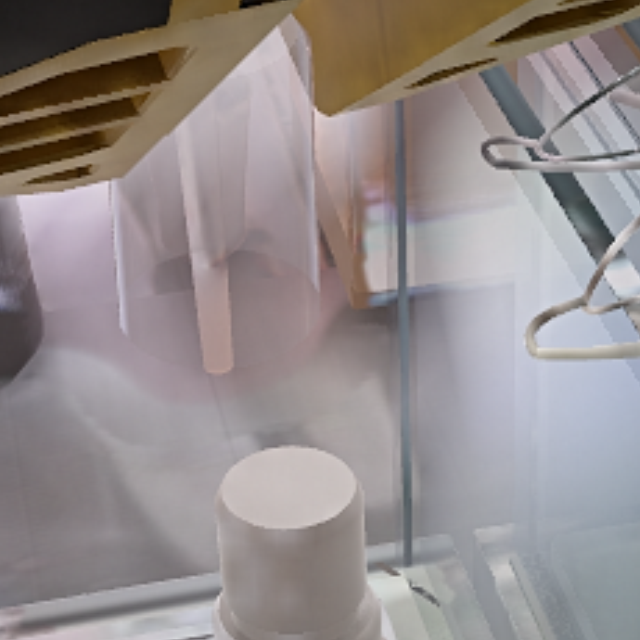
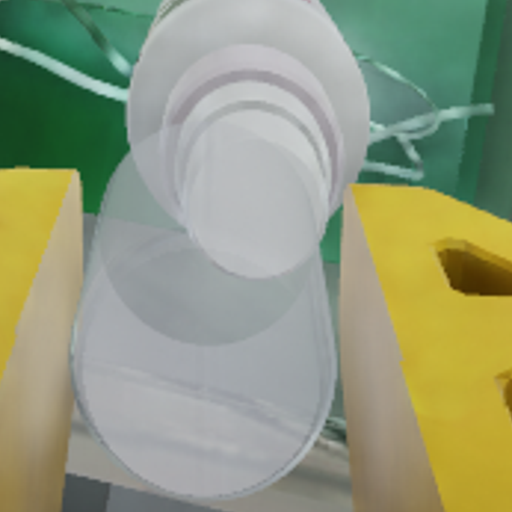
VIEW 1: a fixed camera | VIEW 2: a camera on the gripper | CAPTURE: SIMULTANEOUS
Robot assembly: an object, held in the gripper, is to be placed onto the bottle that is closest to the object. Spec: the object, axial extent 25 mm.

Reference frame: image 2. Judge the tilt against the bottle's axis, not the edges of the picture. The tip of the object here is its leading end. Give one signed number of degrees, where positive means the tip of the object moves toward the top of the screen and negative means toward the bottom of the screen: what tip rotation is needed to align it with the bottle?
-3.8
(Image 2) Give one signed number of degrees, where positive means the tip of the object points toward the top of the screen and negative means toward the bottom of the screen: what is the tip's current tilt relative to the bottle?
3.8
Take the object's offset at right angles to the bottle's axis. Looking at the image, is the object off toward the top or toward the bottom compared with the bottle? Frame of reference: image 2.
It's off toward the top of the image.
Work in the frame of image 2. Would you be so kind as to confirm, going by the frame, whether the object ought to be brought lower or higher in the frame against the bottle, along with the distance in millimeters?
Lower, 2.3 mm
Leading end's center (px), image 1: (219, 307)
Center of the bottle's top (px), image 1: (288, 486)
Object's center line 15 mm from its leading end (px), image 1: (210, 149)
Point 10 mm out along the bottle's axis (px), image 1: (281, 391)
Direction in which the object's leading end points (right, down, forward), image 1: [0.06, 0.79, 0.61]
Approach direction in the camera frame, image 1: [0.08, 0.82, 0.56]
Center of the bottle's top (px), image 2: (255, 208)
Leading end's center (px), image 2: (206, 232)
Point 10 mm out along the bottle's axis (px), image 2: (258, 237)
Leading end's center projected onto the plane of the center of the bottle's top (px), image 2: (209, 179)
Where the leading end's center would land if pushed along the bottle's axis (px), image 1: (234, 484)
